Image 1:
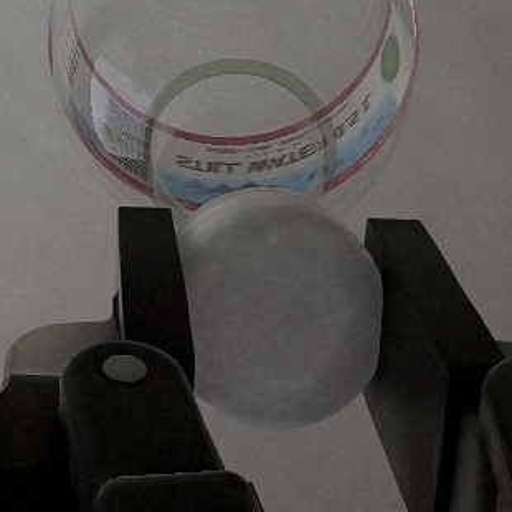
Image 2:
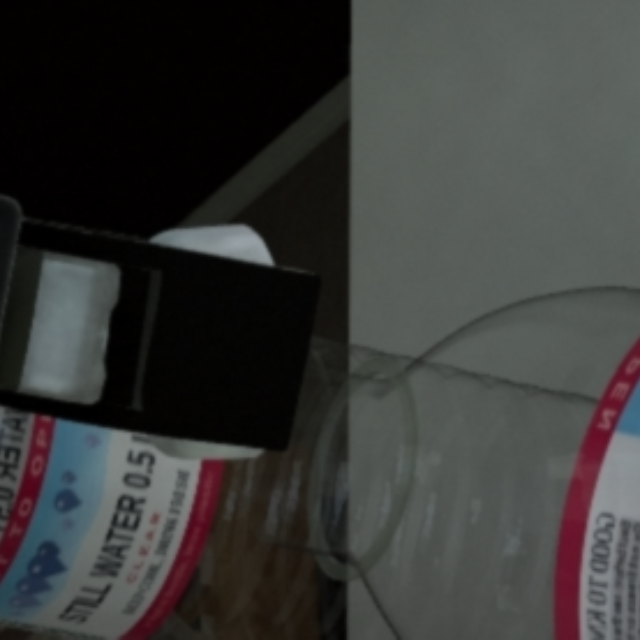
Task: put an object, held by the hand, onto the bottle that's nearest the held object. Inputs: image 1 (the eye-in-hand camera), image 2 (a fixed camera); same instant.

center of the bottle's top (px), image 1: (238, 185)
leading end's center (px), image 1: (263, 295)
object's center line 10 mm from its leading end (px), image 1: (274, 318)
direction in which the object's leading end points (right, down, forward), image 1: [0.02, -0.02, 1.00]
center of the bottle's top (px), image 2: (284, 453)
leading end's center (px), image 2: (250, 340)
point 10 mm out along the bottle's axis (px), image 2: (210, 438)
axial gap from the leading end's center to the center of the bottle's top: 5.9 mm
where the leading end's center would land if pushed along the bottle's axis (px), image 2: (293, 350)
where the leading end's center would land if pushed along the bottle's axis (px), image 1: (261, 273)
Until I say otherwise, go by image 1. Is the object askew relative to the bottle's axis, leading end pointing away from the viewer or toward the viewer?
away
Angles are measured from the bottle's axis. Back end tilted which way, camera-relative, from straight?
Toward the camera.
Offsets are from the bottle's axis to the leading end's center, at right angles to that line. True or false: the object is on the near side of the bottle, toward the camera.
False
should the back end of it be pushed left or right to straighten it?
left
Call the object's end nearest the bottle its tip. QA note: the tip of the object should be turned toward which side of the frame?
Right
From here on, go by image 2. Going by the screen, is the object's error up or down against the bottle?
The error is up on the screen.
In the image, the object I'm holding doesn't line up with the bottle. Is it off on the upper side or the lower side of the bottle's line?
upper
